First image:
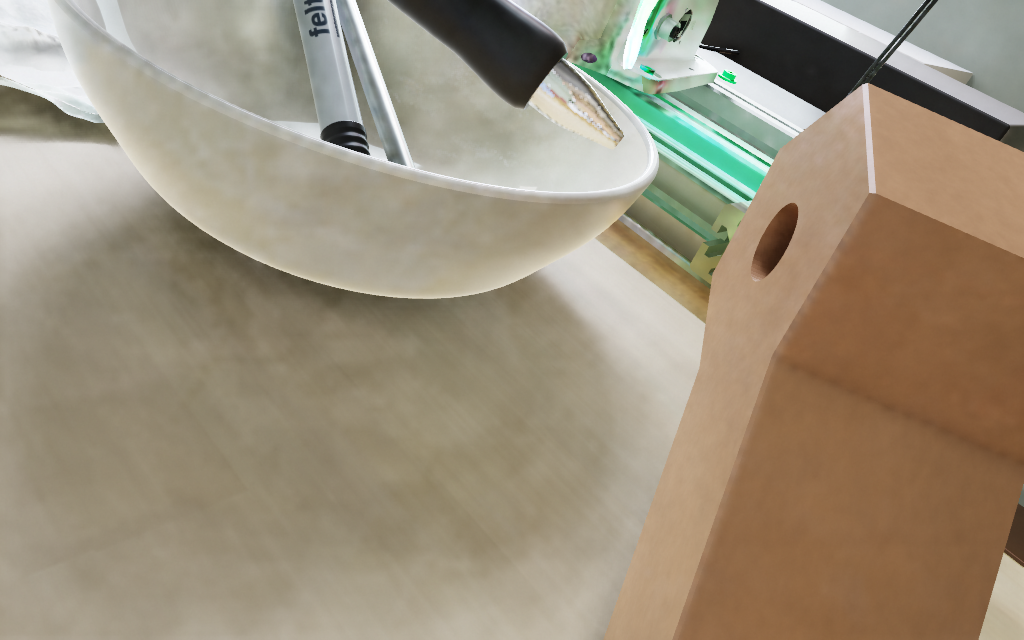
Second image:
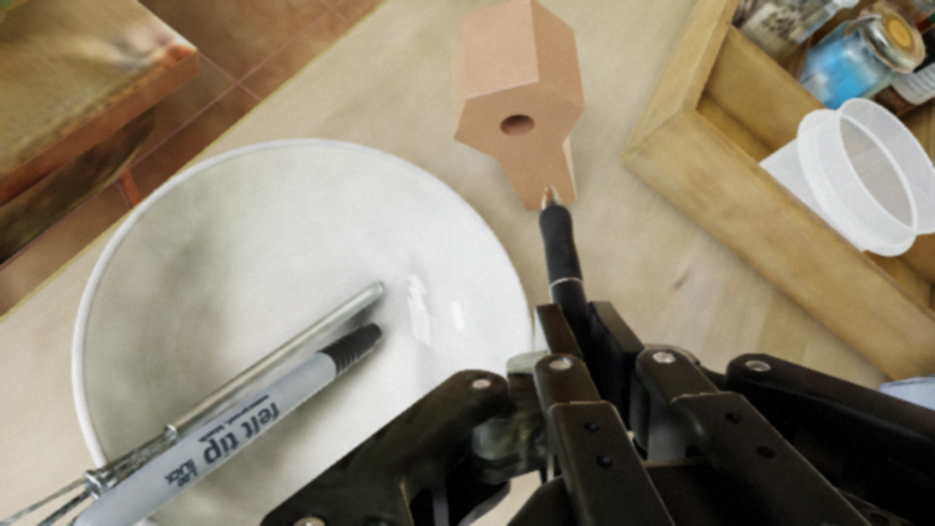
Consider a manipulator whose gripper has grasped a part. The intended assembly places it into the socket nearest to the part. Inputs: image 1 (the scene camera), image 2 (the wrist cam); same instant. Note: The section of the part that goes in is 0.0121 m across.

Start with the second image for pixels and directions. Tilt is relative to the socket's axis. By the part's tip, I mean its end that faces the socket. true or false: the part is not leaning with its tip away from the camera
false
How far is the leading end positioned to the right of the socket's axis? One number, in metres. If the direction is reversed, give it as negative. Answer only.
0.010
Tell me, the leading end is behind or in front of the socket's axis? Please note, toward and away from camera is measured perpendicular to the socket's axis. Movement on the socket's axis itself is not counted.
In front
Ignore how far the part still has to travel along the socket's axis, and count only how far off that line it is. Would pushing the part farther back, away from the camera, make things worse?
No
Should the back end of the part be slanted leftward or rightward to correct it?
It should be slanted leftward.
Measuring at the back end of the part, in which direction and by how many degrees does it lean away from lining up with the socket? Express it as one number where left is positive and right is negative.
-2°
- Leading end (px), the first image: [618, 142]
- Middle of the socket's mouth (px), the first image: [773, 242]
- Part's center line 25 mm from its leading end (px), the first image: [487, 32]
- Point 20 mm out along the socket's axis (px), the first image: [662, 194]
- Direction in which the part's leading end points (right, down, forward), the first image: [0.78, 0.63, 0.08]
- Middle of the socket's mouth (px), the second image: [517, 125]
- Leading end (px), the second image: [549, 187]
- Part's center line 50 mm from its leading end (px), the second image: [568, 297]
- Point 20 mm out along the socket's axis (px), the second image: [521, 168]
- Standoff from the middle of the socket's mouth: 0.031 m
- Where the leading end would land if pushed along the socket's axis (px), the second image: [541, 118]
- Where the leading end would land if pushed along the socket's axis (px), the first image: [805, 223]
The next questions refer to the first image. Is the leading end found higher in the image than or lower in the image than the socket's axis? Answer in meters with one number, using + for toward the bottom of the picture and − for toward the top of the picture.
-0.005
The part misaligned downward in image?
No
